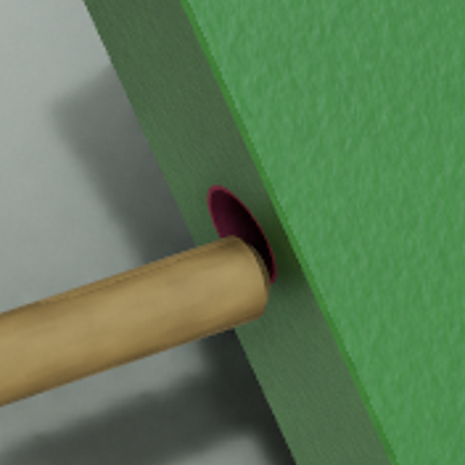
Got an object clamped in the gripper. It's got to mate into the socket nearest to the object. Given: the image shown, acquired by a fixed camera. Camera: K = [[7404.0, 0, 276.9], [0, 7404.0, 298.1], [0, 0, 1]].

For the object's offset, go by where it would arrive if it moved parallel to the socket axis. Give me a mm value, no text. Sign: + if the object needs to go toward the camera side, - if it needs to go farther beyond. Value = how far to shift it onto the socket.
-1.5
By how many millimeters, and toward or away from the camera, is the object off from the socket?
1.5 mm toward the camera.
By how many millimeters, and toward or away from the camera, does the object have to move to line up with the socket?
1.5 mm away from the camera.
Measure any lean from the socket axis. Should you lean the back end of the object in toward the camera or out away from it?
away
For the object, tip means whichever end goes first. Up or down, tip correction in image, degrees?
Up 12°
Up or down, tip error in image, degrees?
Down 12°
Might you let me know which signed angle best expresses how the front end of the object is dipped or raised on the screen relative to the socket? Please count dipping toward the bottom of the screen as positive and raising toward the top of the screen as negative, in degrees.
+12°
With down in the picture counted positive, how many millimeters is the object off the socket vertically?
3.6 mm
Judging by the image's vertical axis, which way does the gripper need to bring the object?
Up
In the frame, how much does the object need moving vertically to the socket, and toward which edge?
3.6 mm, toward the top edge
